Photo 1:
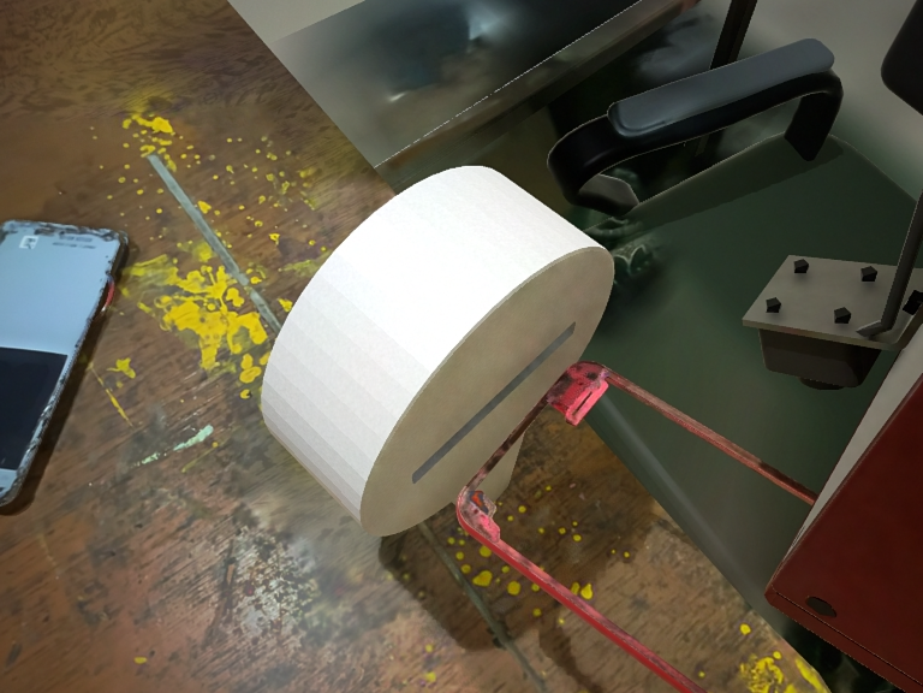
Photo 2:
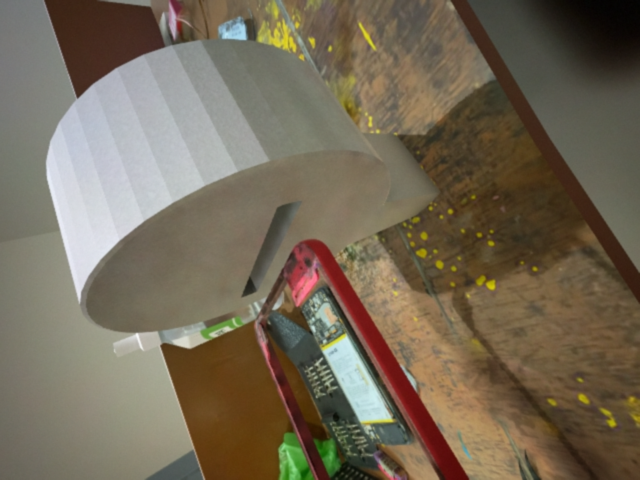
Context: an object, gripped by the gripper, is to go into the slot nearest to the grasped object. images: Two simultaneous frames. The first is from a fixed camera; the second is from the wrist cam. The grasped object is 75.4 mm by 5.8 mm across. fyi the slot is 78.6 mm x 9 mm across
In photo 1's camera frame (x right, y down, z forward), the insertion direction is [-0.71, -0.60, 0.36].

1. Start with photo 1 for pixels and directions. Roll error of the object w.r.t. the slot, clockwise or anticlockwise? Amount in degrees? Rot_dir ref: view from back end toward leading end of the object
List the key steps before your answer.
Across its leading end, its midline runs from [452, 502] to [573, 362]
Matched to the slot, that would run from [453, 506] to [573, 358]
So it's rolled about 5° clockwise
=> 5 deg clockwise

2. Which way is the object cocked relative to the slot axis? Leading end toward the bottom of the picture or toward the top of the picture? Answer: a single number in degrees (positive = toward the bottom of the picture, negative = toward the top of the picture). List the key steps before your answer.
Leading end at [516, 428]
50 mm back along its center line: [650, 517]
If it were straight, that would be at [638, 534]
The difference has a component of 20.3 px toward the top of the picture
At about 3.3 px/mm, that's 20.3 / 3.3 = 6.2 mm
Its back end leans asin(6.2 / 50) = 7° that way, so its leading end points toward the bottom of the picture
=> +7
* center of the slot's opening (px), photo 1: [497, 399]
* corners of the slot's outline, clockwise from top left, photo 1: [411, 475], [576, 319], [573, 333], [413, 485]
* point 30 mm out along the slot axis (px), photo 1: [566, 458]
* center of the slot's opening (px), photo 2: [264, 260]
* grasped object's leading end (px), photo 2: [276, 286]
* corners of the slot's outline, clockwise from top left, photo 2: [277, 205], [303, 199], [257, 291], [240, 298]
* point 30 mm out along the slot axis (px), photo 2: [298, 327]
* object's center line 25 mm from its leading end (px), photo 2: [304, 343]
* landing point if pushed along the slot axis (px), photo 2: [265, 263]
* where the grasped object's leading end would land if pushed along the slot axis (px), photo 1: [491, 406]
